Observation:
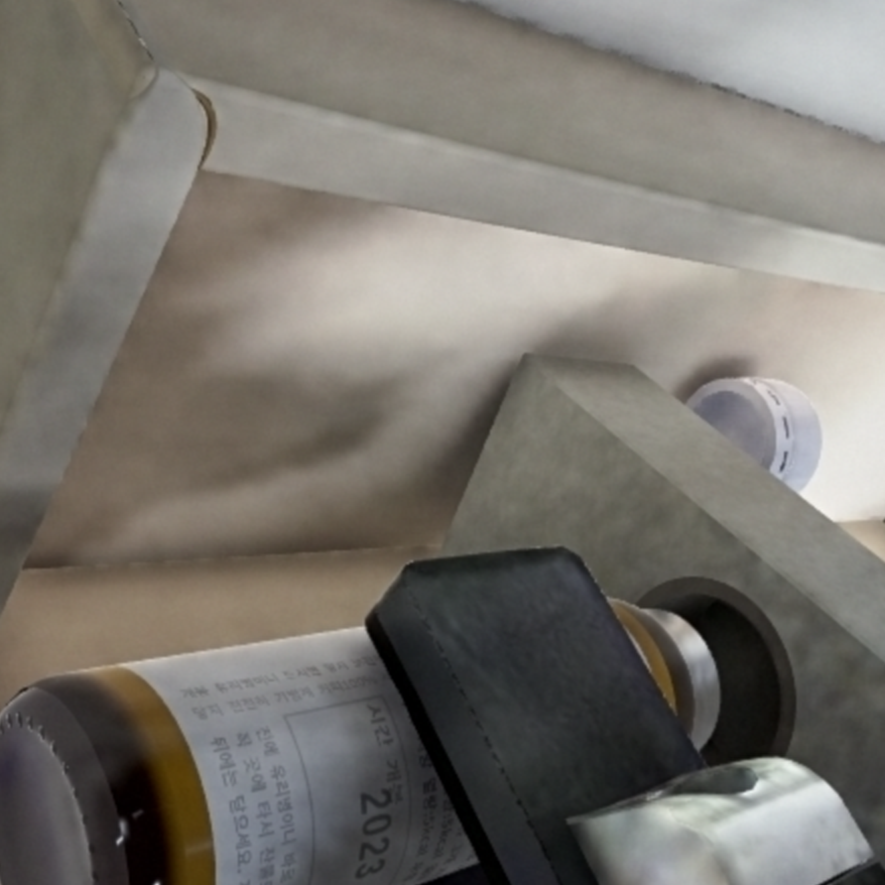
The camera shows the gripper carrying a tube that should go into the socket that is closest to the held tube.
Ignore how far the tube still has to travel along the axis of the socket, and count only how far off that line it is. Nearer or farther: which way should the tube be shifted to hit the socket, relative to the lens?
Farther
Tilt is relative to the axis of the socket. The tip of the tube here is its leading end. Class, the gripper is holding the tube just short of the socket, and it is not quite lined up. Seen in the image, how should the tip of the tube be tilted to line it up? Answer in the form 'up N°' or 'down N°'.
down 2°
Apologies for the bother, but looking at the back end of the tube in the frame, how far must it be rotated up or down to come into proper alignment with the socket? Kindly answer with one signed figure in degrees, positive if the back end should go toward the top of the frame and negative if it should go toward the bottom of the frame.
+2°
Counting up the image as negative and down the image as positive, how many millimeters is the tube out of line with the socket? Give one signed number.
-1.7 mm
